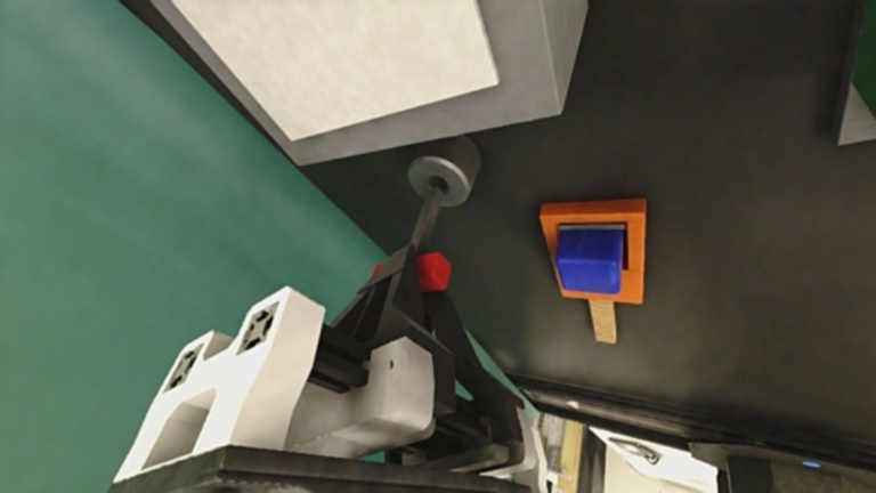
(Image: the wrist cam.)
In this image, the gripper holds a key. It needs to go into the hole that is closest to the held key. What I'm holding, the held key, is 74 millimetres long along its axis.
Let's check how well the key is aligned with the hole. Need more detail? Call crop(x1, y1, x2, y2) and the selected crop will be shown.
crop(380, 130, 500, 250)
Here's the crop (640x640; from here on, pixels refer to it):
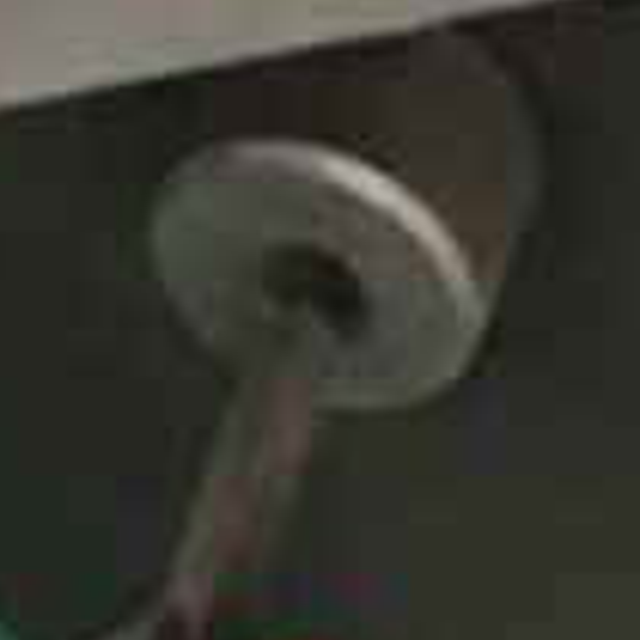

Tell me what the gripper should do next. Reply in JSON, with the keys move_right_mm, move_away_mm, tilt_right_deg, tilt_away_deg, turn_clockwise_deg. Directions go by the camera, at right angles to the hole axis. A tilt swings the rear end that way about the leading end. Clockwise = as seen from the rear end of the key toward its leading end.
{"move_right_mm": -1.5, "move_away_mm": -0.3, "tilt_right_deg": -6, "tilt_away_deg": 5, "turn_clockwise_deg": 0}
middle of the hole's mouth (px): (304, 295)
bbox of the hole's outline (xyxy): [242, 244, 367, 343]
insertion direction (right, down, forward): [0.34, -0.78, 0.52]
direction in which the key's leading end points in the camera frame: [0.22, -0.79, 0.57]
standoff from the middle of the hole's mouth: 4.6 mm
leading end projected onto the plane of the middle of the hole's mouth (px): (315, 302)
